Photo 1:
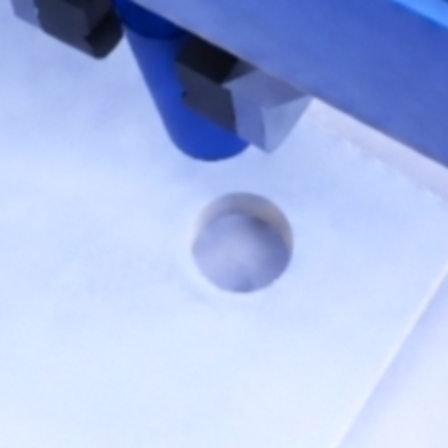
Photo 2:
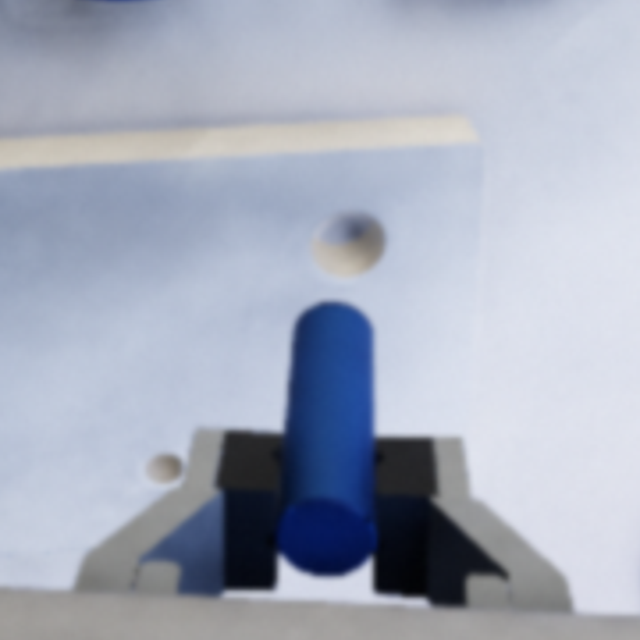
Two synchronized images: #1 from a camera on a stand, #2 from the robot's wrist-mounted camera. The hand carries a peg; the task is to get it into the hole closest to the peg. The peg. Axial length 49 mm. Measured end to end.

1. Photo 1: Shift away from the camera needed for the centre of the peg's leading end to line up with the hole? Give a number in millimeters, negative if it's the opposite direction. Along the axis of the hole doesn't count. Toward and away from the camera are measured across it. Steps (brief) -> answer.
Photo 1: leading end at (214, 115), hole at (240, 242)
Photo 2: leading end at (333, 334), hole at (348, 244)
Let g be the gap along the axis, d the offset away from photo 1's camera, and s the offset to the right in photo 1
s ≈ -5.1 mm
In photo 1 it looks 19.5 mm out along the axis: 0.25 g + 0.97 d + 0.02 s = 19.5
In photo 2 it looks 15.2 mm out along the axis: 0.56 g - 0.8 d - 0.22 s = 15.2
Solving: g = 39.5 mm, d = 10.0 mm
Answer: -10.0

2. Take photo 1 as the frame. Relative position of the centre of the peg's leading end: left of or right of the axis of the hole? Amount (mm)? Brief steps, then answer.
Leading end at (214, 115), hole at (240, 242)
Gap along the axis ≈ 39.7 mm
Pushed straight in, it lands at (212, 184)
Its miss has a component of 30.7 px left
Scale that way ≈ 5.98 px/mm
Offset = 30.7 / 5.98 = 5.1 mm
Answer: left, 5.1 mm

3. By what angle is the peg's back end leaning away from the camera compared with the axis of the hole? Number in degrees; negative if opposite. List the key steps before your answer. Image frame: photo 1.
Leading end at (214, 115)
30 mm back along its center line: (185, 40)
If it were straight, that would be at (216, 55)
The difference has a component of 14.5 px away from the camera
At about 6.5 px/mm, that's 14.5 / 6.5 = 2.2 mm
Its back end leans asin(2.2 / 30) = 4° that way, so its leading end points toward the camera
Answer: 4

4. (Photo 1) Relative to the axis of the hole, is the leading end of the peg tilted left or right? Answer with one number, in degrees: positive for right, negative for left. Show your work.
Leading end at (214, 115)
30 mm back along its center line: (185, 40)
If it were straight, that would be at (216, 55)
The difference has a component of 31.4 px left
At about 6.85 px/mm, that's 31.4 / 6.85 = 4.6 mm
Its back end leans asin(4.6 / 30) = 9° that way, so its leading end points right
Answer: 9

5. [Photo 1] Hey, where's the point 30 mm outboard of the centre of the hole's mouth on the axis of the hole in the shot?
(243, 194)

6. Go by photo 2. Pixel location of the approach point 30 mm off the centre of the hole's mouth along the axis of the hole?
(371, 326)

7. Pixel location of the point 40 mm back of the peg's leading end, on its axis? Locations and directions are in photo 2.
(327, 494)

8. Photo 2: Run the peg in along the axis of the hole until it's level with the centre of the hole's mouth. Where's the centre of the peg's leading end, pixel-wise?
(308, 224)

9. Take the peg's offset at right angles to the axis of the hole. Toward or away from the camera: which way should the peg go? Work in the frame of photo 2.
Away from the camera
